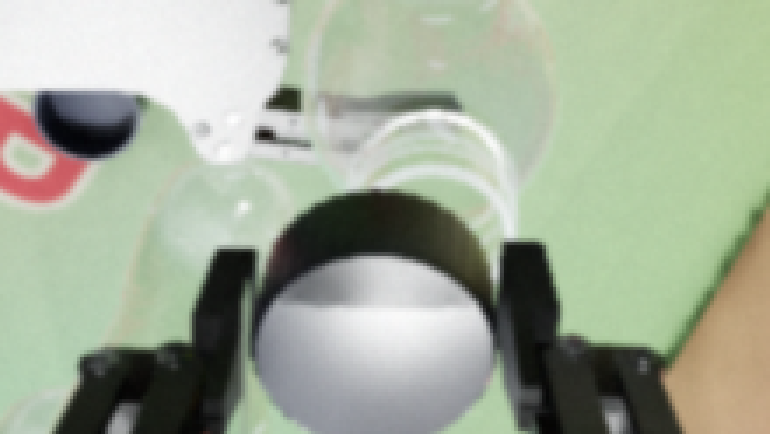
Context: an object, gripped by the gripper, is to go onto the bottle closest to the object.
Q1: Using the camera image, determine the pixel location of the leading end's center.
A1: (378, 287)
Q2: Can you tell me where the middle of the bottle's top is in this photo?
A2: (432, 241)
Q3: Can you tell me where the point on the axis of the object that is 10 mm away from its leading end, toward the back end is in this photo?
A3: (376, 324)
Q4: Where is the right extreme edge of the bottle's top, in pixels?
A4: (517, 242)
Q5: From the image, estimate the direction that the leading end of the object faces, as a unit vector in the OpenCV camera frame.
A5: [-0.03, -0.37, 0.93]
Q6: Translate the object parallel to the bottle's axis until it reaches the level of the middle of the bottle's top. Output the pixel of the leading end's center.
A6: (382, 214)
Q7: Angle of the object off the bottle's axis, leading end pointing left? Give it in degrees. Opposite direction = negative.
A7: 0
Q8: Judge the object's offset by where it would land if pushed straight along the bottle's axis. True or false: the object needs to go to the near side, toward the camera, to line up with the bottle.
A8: False
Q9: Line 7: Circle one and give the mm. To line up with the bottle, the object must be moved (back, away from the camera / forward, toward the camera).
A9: Back, away from the camera, 6.1 mm
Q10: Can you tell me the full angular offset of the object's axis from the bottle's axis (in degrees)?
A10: 1
